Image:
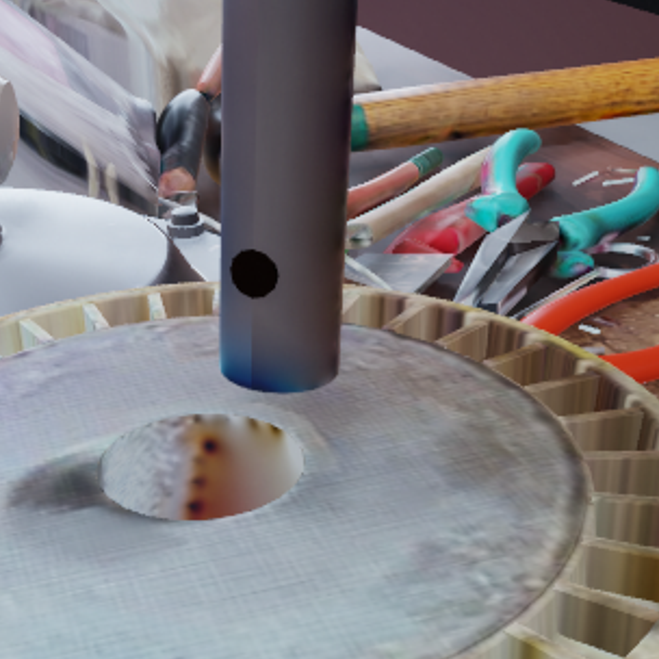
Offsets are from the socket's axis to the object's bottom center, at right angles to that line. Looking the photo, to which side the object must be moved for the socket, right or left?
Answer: Left
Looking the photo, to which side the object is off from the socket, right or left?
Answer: Right
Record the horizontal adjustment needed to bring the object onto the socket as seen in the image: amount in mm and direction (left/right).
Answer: 10.4 mm left
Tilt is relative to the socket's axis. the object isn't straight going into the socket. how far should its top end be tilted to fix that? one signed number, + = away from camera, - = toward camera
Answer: -3°
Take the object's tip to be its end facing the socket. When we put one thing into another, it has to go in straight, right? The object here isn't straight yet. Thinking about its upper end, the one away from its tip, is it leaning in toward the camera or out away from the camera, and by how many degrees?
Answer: Out away from the camera, 3 degrees.
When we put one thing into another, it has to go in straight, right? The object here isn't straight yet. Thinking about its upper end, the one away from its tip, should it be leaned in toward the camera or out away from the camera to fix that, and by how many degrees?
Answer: In toward the camera, 3 degrees.
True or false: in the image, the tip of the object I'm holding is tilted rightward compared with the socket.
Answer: False
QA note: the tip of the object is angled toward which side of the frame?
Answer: Left
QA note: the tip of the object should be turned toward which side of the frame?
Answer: Right
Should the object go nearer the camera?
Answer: No
